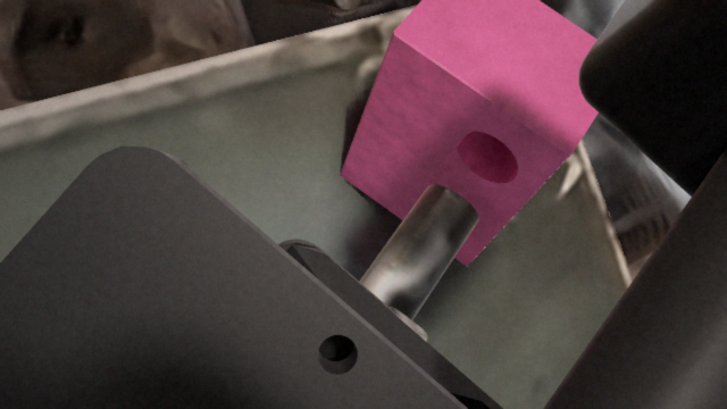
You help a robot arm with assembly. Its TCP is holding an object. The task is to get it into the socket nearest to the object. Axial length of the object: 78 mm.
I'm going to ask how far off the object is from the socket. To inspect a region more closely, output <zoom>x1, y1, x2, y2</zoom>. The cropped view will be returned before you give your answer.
<zoom>290, 70, 540, 320</zoom>
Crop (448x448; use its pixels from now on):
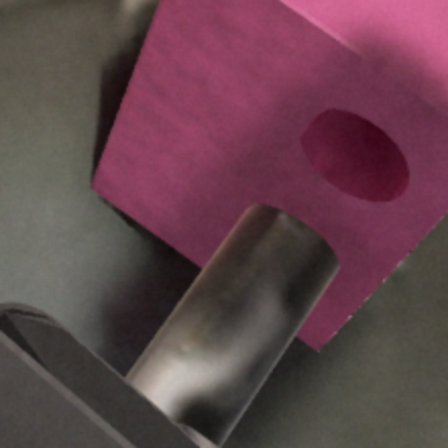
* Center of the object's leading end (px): [293, 237]
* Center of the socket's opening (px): [353, 156]
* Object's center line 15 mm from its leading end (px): [236, 318]
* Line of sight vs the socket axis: 54°
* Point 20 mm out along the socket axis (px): [286, 249]
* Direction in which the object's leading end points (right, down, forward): [0.57, -0.76, 0.32]
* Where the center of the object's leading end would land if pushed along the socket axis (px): [353, 154]

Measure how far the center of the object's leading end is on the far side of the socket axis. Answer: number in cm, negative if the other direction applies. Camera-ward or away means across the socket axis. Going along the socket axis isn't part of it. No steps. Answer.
-0.03

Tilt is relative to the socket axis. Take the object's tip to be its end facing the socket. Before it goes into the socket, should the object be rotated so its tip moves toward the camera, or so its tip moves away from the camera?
It should be rotated so its tip moves away from the camera.

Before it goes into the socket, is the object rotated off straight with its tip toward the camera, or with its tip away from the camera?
It's rotated with its tip toward the camera.
